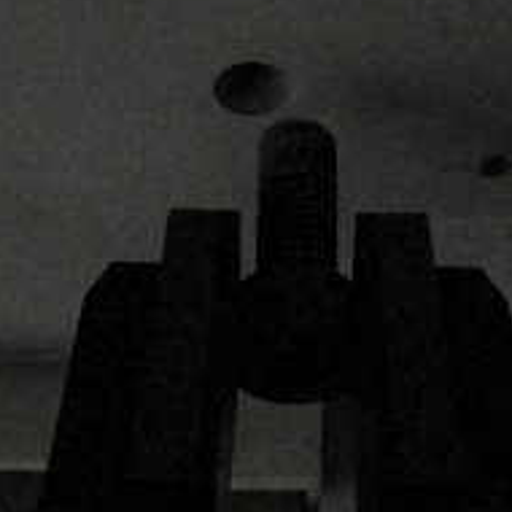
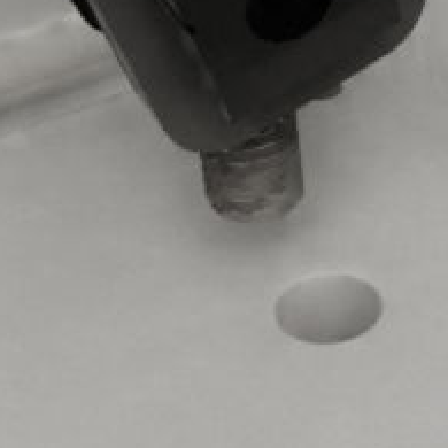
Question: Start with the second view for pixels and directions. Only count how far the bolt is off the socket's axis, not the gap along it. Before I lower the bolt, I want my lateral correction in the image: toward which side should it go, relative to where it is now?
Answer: The right.

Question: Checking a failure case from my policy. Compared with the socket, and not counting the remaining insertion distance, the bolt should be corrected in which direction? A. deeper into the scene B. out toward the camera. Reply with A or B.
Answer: B

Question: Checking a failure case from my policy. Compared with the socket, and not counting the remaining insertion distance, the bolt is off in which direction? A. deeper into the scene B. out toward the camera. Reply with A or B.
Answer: A

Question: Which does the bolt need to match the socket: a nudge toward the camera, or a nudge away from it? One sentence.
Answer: It needs a nudge toward the camera.
